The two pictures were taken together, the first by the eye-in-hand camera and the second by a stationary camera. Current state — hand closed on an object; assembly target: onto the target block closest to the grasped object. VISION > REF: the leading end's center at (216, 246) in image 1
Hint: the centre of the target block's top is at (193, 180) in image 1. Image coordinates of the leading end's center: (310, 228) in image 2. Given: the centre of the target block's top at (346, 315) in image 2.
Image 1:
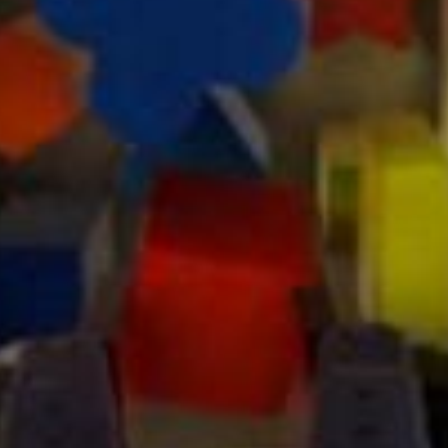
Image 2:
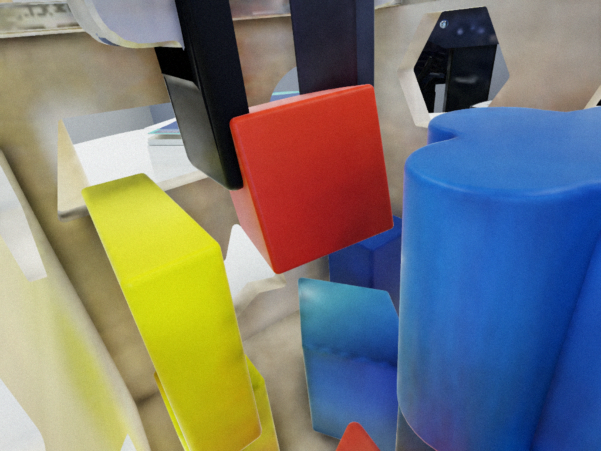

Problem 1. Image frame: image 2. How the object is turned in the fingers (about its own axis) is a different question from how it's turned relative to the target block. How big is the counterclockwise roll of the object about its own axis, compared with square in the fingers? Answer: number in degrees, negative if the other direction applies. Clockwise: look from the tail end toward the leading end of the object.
-13
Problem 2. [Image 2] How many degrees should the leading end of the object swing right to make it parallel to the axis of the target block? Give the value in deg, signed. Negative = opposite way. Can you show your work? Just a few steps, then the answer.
Leading end at (310, 228)
30 mm back along its center line: (283, 106)
If it were straight, that would be at (299, 104)
The difference has a component of 16.4 px left
At about 4.69 px/mm, that's 16.4 / 4.69 = 3.5 mm
Its tail end leans asin(3.5 / 30) = 7° that way, so its leading end points right
Final answer: -7
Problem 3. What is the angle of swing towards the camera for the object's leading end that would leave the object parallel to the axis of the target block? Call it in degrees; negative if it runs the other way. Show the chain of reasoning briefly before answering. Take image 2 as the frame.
If it were straight, the object would be seen about 60° from end-on
It's seen about 64° from end-on
Its tail end leans 64 - 60 = 4° farther from the camera, so its leading end points closer to the camera
Final answer: -4
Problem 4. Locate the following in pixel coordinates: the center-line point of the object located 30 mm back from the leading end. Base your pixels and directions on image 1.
(219, 325)
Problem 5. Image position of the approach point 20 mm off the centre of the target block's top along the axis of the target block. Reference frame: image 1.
(185, 207)
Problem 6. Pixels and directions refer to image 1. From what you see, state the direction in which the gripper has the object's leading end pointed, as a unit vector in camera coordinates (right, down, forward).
[-0.04, -0.35, 0.94]
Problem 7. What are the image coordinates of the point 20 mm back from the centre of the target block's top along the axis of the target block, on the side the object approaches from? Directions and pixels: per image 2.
(344, 258)
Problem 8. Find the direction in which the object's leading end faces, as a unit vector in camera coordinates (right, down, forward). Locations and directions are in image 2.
[0.20, 0.88, 0.42]
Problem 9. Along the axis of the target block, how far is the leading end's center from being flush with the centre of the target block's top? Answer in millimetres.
29.9 mm
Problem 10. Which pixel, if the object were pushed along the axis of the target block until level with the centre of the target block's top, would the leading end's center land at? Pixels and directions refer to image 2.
(318, 316)
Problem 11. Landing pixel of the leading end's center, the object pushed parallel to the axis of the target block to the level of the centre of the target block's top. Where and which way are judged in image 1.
(223, 201)
